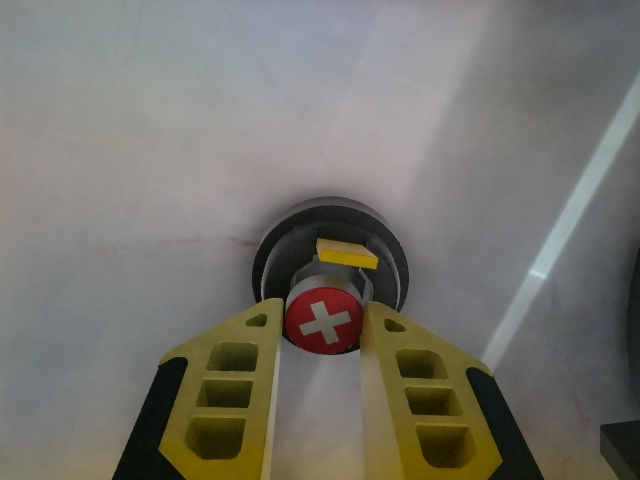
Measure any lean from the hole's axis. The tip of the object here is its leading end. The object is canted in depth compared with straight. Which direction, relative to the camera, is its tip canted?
Toward the camera
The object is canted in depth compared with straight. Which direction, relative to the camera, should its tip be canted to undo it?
Away from the camera
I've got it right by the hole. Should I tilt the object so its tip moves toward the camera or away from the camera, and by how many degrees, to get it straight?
Tip away from the camera, 8.0°
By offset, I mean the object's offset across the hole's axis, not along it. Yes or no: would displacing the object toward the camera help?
No
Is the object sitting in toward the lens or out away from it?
in
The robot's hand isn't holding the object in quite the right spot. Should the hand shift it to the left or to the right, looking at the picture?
It should shift it to the right.
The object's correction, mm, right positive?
1.7 mm
